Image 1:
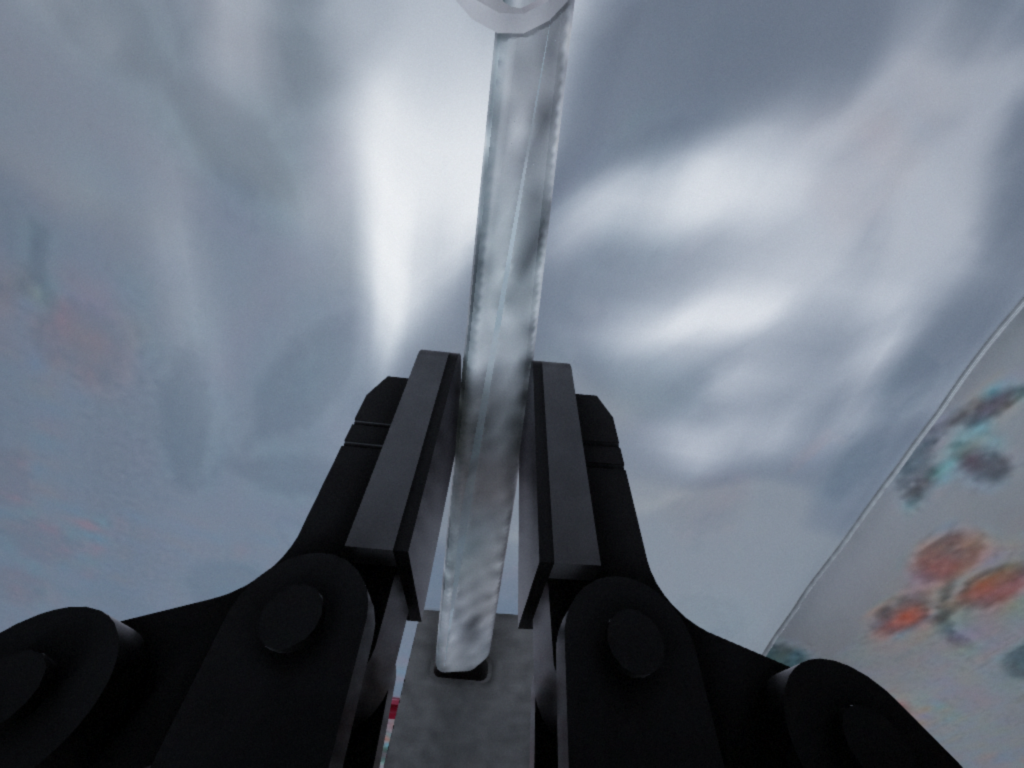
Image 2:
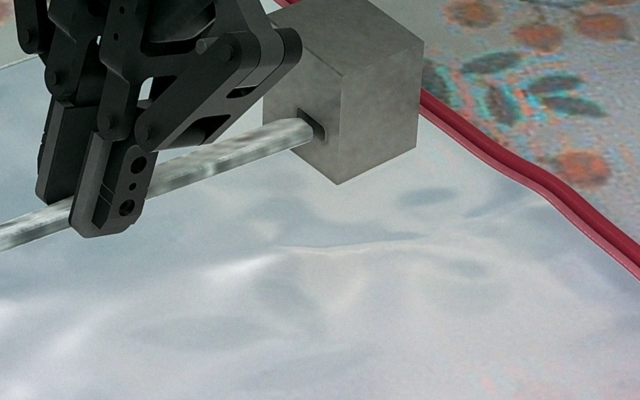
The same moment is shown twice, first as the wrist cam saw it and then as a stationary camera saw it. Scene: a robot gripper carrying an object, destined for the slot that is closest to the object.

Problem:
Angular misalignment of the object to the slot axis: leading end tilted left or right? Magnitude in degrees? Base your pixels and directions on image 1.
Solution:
0°
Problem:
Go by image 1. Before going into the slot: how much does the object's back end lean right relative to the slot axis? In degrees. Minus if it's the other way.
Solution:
0
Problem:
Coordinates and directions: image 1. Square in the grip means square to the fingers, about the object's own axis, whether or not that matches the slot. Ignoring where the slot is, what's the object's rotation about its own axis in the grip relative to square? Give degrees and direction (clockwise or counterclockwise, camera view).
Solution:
15° counterclockwise
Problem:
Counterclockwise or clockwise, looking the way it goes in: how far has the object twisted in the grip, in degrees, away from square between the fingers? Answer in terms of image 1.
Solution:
counterclockwise, 15 degrees
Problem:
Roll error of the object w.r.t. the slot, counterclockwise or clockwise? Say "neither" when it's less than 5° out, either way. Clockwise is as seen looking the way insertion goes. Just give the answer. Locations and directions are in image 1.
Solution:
counterclockwise
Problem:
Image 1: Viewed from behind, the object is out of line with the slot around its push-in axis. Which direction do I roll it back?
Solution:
Clockwise
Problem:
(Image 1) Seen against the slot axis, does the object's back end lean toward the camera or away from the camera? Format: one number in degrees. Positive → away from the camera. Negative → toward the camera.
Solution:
-4
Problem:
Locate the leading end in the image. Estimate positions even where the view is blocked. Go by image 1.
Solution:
(462, 664)
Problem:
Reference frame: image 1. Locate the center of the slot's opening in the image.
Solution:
(461, 667)
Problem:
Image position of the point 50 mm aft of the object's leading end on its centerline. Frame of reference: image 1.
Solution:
(475, 554)
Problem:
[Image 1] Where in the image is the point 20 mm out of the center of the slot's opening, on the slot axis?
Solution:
(466, 624)
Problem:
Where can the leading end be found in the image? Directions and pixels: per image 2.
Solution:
(306, 125)
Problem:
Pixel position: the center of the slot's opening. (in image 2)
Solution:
(310, 124)
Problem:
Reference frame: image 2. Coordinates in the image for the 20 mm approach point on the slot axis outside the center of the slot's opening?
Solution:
(265, 144)
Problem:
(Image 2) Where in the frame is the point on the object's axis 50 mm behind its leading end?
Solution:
(191, 168)
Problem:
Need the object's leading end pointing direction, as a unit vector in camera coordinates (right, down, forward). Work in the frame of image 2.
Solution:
[0.78, -0.31, 0.54]
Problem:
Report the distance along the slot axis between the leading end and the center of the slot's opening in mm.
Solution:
1.6 mm
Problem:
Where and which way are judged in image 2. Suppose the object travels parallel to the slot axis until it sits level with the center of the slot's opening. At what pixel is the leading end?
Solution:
(310, 123)
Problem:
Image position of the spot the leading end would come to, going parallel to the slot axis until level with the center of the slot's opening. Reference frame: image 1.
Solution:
(462, 667)
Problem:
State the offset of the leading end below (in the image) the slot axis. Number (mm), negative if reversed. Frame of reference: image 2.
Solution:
-0.2
